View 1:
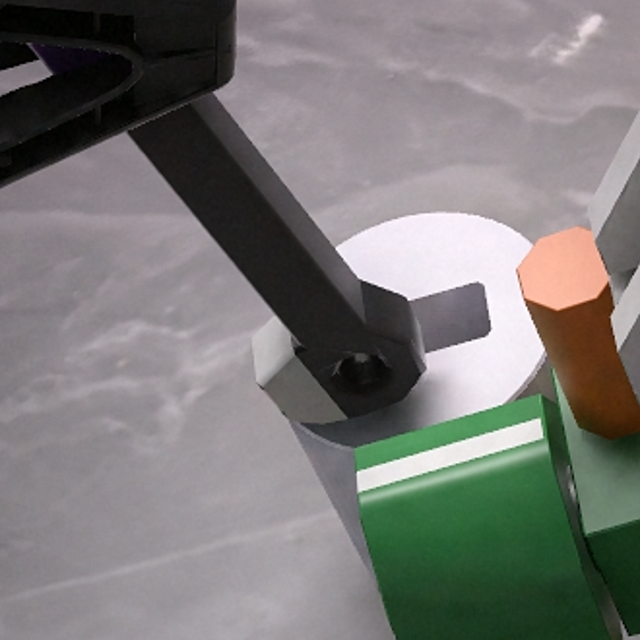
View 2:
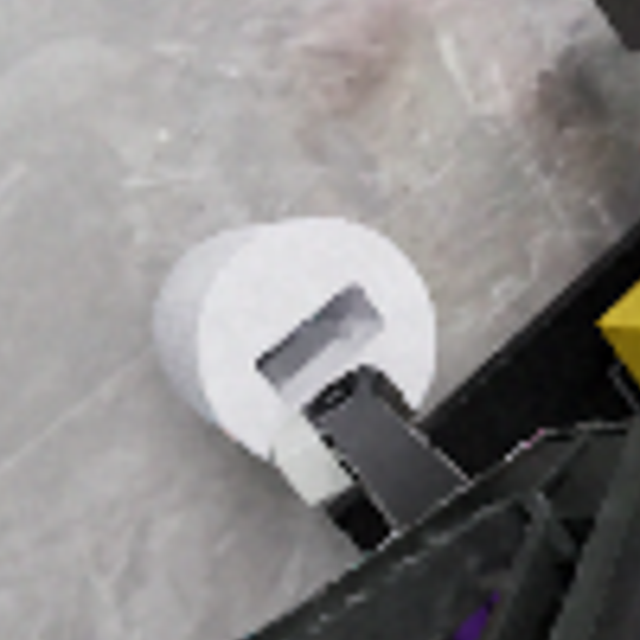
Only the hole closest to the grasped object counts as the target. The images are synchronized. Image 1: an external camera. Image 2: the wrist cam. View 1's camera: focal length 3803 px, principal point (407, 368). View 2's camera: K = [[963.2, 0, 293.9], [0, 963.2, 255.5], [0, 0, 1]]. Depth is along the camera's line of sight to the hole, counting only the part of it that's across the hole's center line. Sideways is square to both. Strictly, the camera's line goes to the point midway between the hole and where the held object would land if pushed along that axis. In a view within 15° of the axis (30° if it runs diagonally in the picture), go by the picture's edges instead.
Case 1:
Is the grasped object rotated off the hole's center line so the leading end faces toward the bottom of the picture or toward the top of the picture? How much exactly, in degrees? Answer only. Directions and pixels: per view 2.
8 degrees up
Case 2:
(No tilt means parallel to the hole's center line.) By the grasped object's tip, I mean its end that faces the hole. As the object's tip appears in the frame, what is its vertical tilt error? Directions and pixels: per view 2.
Tip tilted up
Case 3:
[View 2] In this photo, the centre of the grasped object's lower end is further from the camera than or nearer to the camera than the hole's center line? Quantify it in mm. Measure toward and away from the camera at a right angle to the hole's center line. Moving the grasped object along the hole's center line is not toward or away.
5.3 mm further
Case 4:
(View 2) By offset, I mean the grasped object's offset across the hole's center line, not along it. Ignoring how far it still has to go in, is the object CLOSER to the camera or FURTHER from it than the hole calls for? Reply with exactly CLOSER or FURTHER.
FURTHER
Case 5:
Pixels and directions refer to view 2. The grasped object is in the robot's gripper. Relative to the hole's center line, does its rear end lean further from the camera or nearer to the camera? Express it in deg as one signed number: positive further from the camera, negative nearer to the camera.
-5
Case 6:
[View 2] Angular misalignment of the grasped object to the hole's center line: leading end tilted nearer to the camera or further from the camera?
further
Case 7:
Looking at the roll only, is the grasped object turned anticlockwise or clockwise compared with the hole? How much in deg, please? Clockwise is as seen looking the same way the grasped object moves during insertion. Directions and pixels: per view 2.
0 degrees
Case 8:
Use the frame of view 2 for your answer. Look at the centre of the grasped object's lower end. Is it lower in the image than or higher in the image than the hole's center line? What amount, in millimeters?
11.1 mm lower
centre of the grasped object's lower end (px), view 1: (372, 388)
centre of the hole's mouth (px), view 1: (410, 328)
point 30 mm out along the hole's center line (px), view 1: (350, 200)
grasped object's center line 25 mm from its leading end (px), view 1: (293, 291)
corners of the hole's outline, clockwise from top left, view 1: (330, 322), (483, 279), (492, 334), (337, 378)
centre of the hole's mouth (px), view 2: (322, 343)
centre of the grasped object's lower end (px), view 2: (331, 415)
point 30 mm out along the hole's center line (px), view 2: (388, 359)
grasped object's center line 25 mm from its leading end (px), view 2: (365, 457)
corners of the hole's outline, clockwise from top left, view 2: (252, 362), (355, 278), (389, 325), (288, 410)
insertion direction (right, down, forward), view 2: [-0.29, 0.01, 0.96]
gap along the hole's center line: 1.8 mm
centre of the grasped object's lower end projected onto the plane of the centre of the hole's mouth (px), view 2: (328, 414)
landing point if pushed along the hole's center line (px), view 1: (375, 395)
